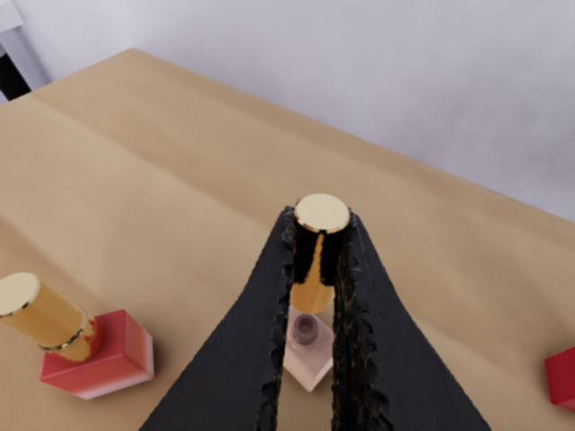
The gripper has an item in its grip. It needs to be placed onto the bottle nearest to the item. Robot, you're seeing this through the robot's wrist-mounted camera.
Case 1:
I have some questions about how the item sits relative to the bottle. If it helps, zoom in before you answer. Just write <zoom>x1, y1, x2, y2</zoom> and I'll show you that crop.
<zoom>220, 190, 390, 360</zoom>
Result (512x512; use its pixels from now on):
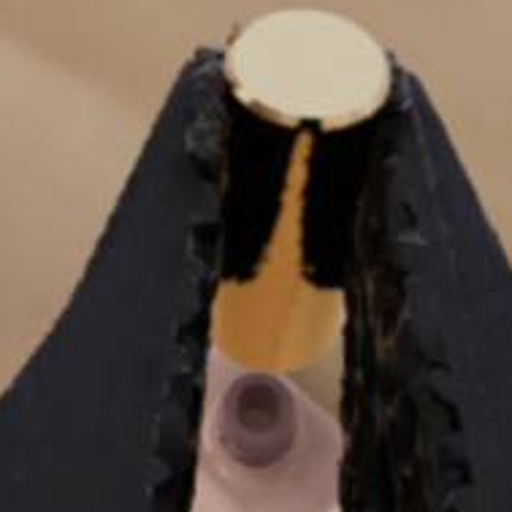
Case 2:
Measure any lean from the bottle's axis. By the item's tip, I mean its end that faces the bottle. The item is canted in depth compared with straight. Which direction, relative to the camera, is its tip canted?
Toward the camera
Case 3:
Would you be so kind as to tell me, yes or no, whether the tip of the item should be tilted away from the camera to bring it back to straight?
Yes
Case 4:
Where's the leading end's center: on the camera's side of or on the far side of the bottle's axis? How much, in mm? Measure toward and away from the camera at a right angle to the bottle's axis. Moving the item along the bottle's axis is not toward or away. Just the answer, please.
0.8 mm to the far side
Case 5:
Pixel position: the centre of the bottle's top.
(258, 407)
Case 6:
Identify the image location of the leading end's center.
(271, 307)
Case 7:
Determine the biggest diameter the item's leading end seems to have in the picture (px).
142
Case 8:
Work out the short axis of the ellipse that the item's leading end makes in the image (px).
123
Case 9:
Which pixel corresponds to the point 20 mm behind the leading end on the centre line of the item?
(287, 200)
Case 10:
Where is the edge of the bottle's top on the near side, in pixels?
(253, 445)
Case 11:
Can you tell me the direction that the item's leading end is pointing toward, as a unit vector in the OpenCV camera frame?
[-0.03, 0.70, 0.71]
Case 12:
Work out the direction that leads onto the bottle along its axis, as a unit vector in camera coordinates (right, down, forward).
[-0.01, 0.63, 0.77]
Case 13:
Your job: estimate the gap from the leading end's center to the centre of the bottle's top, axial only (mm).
29.1
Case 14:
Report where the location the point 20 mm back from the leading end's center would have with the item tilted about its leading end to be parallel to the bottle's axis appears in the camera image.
(284, 216)
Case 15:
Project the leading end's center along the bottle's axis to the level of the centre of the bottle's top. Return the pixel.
(258, 401)
